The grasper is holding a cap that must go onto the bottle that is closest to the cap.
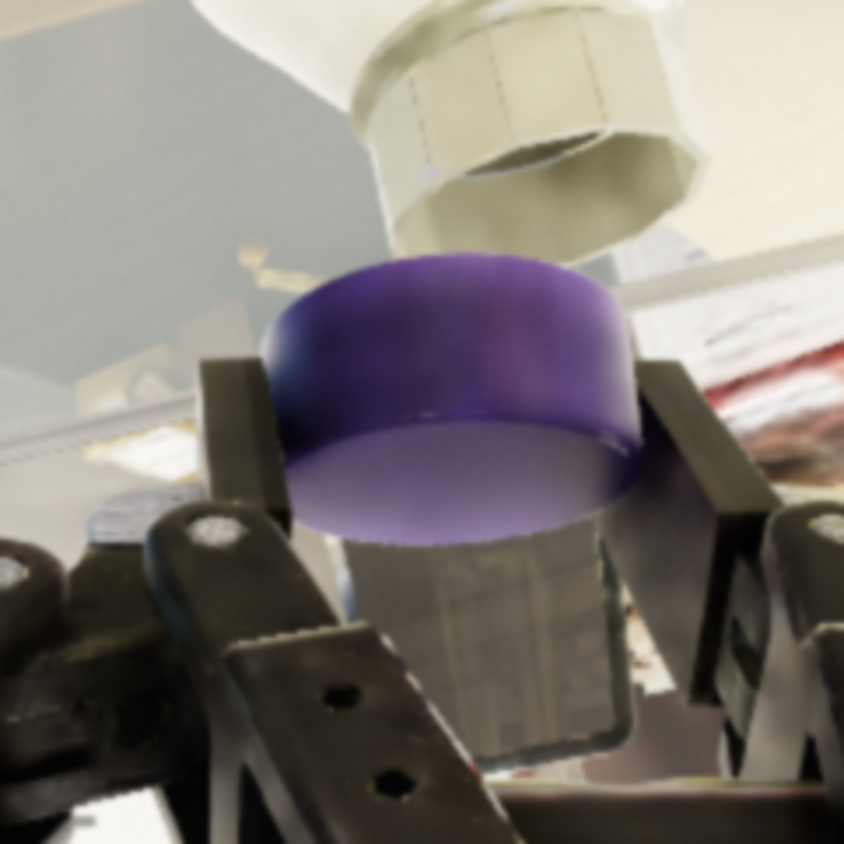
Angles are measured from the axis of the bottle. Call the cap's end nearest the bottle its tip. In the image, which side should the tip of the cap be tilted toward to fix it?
Left
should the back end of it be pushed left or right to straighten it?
right
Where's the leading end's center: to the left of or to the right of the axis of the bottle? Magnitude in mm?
15.1 mm left
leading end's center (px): [437, 340]
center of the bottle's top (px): [547, 211]
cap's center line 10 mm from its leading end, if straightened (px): [456, 424]
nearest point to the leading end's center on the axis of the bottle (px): [574, 314]
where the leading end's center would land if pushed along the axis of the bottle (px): [414, 238]
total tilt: 8°
